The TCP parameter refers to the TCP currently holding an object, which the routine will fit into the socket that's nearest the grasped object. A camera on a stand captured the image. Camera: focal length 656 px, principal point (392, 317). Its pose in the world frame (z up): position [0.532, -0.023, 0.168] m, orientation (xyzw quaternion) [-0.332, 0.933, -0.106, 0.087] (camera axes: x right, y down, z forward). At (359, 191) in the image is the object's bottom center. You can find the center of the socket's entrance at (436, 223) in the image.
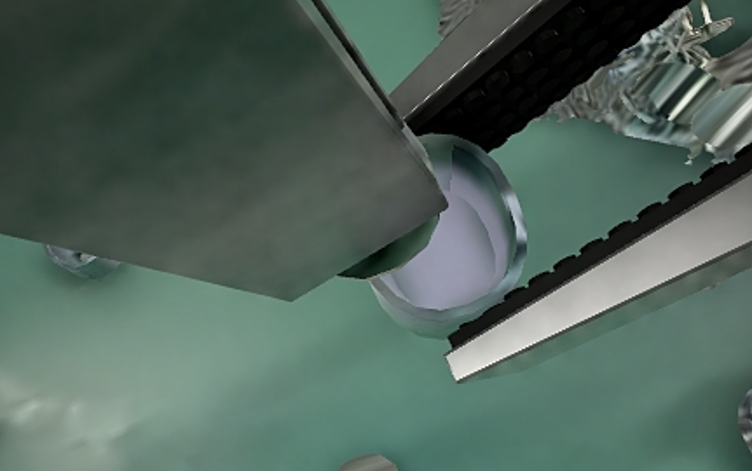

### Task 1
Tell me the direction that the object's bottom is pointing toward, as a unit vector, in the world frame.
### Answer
[-0.08, -0.22, -0.97]

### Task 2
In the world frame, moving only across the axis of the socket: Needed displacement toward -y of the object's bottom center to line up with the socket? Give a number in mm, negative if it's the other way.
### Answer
4.2

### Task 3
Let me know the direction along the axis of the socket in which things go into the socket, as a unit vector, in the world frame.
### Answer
[0.00, 0.00, -1.00]

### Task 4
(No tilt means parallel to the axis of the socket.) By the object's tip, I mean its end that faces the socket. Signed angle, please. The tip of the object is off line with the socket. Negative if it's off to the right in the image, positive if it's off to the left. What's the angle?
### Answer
-13°

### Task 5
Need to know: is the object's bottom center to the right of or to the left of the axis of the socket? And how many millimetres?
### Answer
Left, 9.2 mm

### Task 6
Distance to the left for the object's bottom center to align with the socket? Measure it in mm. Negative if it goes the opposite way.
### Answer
-9.2

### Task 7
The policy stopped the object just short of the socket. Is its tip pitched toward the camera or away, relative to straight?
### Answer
Its tip is pitched away from the camera.

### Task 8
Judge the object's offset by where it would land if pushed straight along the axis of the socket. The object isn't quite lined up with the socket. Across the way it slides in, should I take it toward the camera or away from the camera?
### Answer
toward

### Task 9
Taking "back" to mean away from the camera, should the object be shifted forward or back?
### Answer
forward
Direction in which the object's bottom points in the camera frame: [0.29, 0.13, 0.95]
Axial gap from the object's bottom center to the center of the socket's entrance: 5.0 mm
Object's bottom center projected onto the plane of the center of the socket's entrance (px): (364, 207)
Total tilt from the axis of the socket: 13°
